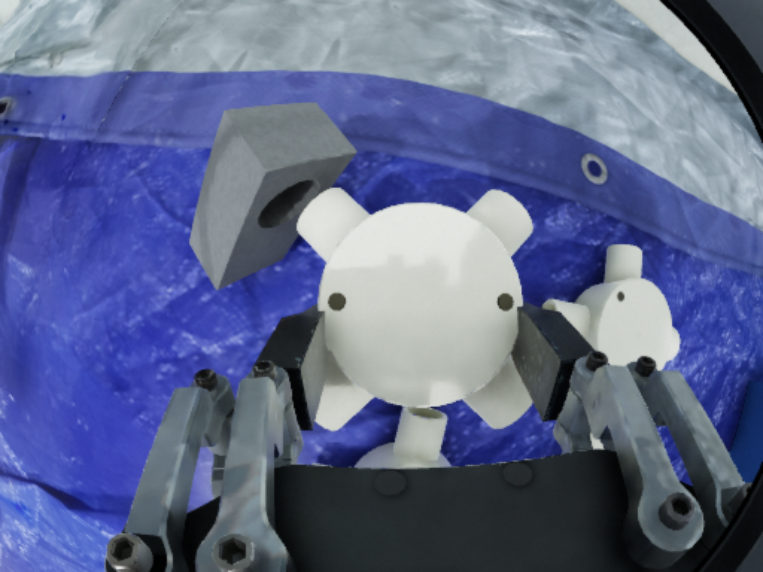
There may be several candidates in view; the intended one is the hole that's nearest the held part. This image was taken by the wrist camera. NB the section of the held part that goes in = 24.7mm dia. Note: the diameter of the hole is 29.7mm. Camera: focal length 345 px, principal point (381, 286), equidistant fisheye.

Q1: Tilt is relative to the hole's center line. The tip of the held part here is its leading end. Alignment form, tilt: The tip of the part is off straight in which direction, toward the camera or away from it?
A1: The tip is off straight by 5° away from the camera.
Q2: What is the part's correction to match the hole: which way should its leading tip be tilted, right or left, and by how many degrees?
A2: Right, 8 degrees
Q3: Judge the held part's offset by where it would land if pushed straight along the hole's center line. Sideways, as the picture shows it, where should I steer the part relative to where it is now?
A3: Further left
